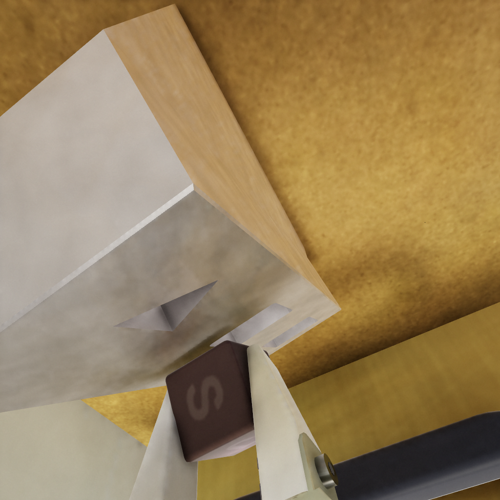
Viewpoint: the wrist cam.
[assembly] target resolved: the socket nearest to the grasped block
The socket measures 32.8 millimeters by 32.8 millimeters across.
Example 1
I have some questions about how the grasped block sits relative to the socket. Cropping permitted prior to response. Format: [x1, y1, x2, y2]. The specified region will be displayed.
[0, 200, 300, 500]
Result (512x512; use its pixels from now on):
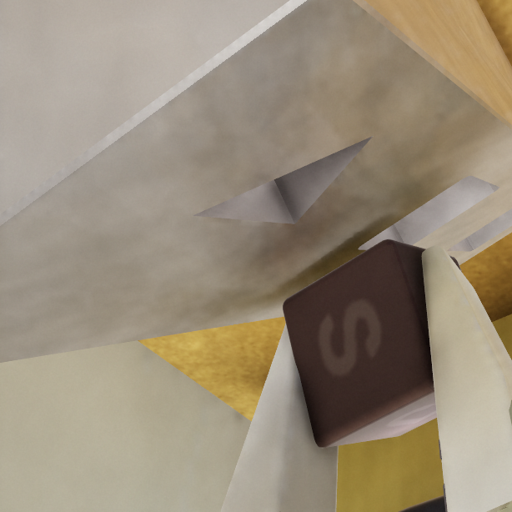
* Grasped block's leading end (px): (371, 276)
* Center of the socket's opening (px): (433, 216)
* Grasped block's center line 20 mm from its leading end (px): (398, 360)
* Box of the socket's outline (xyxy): [354, 174, 501, 250]
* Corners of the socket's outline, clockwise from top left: (354, 249), (469, 174), (501, 187), (404, 250)
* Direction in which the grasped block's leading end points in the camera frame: [-0.33, -0.78, 0.53]
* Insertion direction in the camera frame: [-0.48, -0.79, 0.37]
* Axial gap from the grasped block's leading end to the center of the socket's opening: 6.9 mm
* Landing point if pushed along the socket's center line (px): (358, 250)
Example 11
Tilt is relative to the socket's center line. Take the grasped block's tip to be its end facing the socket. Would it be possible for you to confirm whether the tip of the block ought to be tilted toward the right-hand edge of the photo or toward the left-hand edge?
It ought to be tilted toward the left-hand edge.
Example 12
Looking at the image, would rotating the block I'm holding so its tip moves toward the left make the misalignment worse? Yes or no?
No
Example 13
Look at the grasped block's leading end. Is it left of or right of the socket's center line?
Left
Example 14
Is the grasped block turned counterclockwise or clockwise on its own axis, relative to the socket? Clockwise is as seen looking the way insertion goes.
Counterclockwise
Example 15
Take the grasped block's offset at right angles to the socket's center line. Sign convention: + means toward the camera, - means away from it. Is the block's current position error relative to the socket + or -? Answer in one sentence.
The error is +.
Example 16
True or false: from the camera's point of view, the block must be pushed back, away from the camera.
True
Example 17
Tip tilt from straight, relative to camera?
10° away from the camera.
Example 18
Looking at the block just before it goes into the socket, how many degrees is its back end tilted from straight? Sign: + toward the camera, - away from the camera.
+10°
